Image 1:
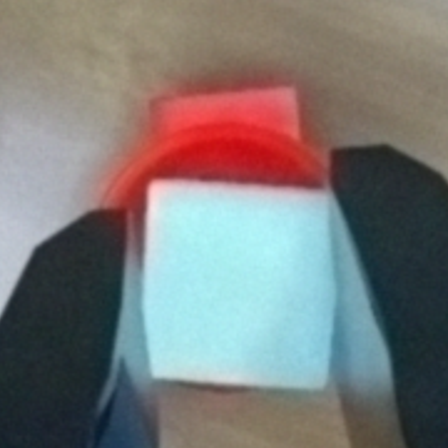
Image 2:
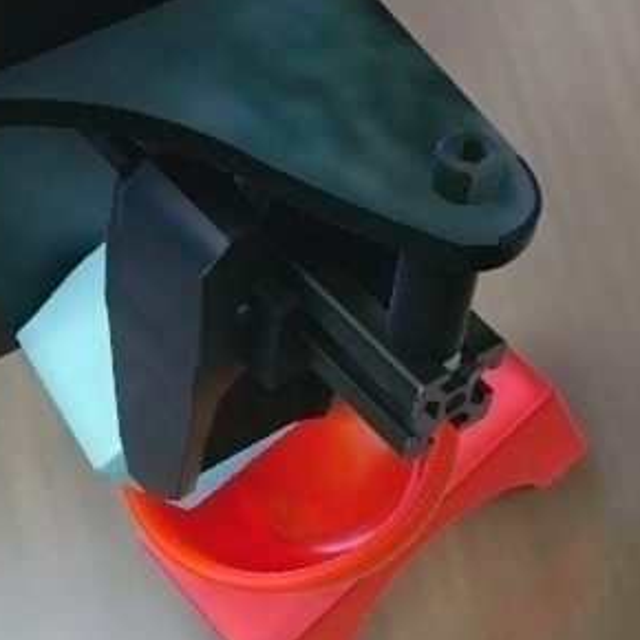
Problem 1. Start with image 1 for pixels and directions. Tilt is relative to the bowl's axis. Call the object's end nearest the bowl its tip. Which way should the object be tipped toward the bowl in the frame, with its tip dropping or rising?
rising
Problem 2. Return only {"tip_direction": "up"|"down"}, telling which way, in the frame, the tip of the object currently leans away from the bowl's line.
{"tip_direction": "down"}
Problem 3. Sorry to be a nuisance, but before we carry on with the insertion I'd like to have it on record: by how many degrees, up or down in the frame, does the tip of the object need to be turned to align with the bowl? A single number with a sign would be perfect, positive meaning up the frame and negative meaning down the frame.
+6.6°
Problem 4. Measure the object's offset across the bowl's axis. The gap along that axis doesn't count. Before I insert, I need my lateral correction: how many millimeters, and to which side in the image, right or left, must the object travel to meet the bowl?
2.3 mm, left
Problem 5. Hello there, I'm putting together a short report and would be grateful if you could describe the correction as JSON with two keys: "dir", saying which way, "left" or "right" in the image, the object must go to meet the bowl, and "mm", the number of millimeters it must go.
{"dir": "left", "mm": 2.3}
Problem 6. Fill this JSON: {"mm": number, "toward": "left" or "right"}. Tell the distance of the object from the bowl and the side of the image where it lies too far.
{"mm": 2.3, "toward": "right"}
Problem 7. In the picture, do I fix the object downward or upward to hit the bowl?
Fix it downward in the picture.
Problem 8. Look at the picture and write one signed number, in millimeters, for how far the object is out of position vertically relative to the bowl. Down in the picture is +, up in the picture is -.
-3.1 mm
